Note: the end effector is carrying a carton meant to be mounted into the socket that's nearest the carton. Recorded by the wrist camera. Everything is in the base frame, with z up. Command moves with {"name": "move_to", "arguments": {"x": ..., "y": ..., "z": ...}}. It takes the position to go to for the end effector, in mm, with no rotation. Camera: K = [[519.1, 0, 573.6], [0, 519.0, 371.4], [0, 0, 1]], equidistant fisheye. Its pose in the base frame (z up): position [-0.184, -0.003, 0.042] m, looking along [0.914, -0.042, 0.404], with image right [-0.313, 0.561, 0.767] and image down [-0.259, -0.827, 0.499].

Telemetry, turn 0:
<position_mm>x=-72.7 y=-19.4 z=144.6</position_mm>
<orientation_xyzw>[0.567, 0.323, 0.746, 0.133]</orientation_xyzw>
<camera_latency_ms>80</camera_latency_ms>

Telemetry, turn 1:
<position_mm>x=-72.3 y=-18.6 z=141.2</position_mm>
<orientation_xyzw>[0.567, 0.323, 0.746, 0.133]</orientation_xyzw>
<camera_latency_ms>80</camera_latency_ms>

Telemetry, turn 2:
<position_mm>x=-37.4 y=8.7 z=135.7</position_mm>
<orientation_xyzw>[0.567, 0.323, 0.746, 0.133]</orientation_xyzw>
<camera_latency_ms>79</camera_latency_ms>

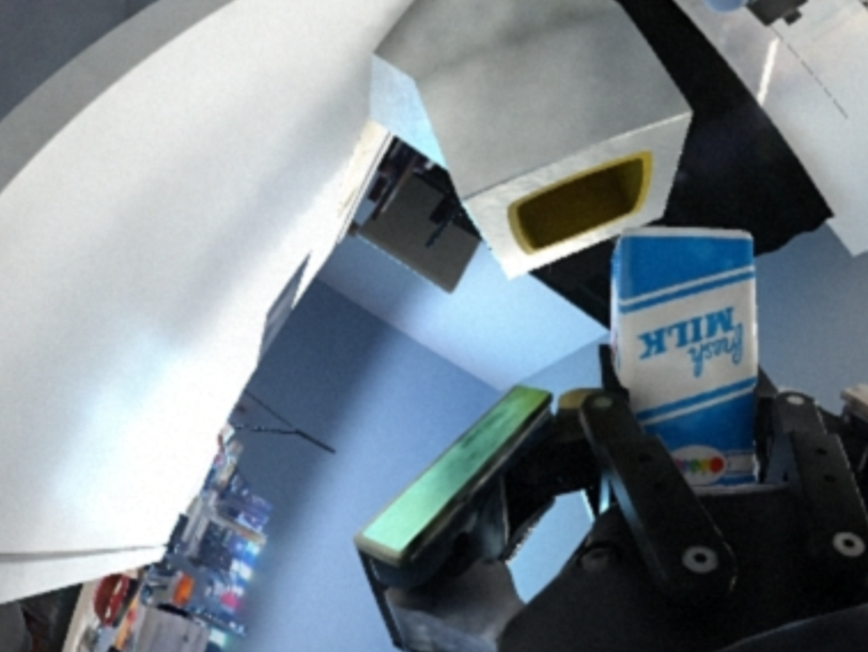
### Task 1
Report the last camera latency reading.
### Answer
79 ms
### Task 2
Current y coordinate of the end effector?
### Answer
8.7 mm
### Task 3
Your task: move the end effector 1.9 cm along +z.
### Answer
{"name": "move_to", "arguments": {"x": -37.4, "y": 8.7, "z": 154.7}}
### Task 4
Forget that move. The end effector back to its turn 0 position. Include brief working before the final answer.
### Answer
Now at x=-37.4 y=8.7 z=135.7
Move by x=-35.3 y=-28.1 z=8.9
x: -37.4 - 35.3 = -72.7
y: 8.7 - 28.1 = -19.4
z: 135.7 + 8.9 = 144.6
Final answer: {"name": "move_to", "arguments": {"x": -72.7, "y": -19.4, "z": 144.6}}
